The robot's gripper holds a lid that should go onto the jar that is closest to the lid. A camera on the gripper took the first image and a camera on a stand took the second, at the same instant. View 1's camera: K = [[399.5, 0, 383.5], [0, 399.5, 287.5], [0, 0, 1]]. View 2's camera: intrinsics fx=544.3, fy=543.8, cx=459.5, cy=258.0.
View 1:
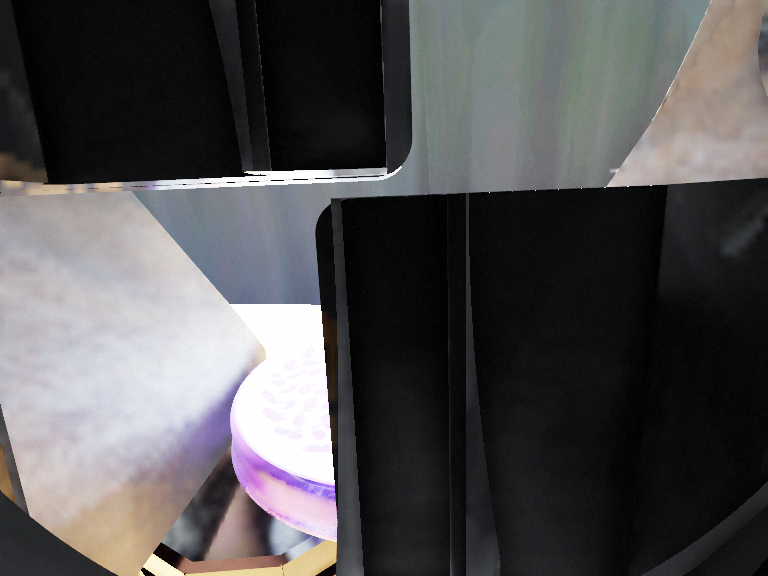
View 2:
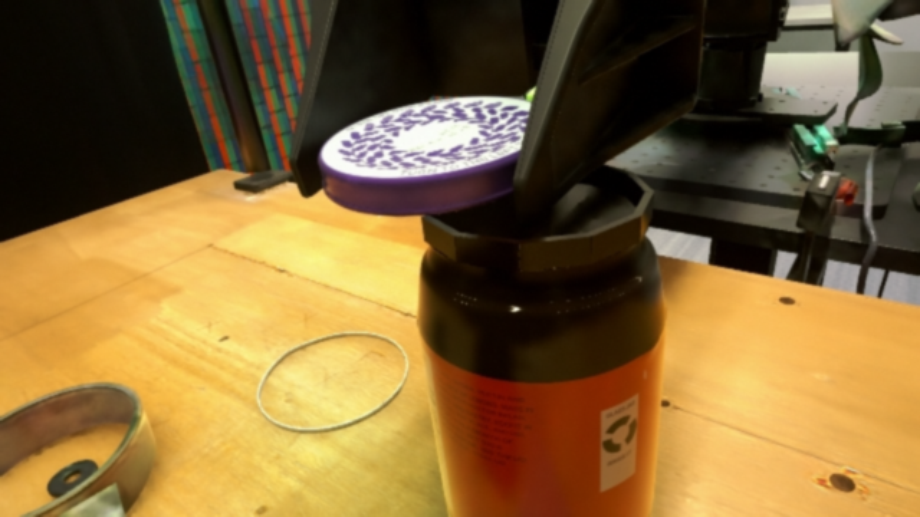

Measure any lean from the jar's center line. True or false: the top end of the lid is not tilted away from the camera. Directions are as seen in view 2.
True
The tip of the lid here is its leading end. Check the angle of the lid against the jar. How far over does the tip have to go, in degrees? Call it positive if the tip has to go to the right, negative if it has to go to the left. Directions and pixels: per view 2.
-2°
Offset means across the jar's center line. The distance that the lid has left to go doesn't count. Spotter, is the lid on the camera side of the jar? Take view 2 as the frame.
No
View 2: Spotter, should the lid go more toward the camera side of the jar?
Yes
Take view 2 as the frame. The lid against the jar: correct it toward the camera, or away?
toward the camera
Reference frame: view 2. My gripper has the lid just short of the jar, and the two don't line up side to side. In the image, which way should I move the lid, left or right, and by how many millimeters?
Right, 24.1 mm
